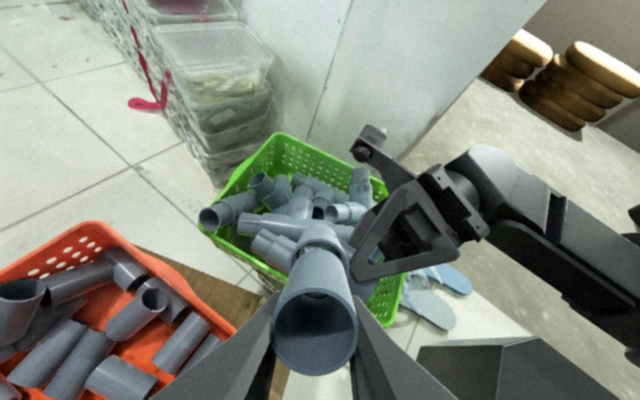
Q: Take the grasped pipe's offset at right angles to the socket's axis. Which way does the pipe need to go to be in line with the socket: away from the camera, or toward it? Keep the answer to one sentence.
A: It needs to go toward the camera.
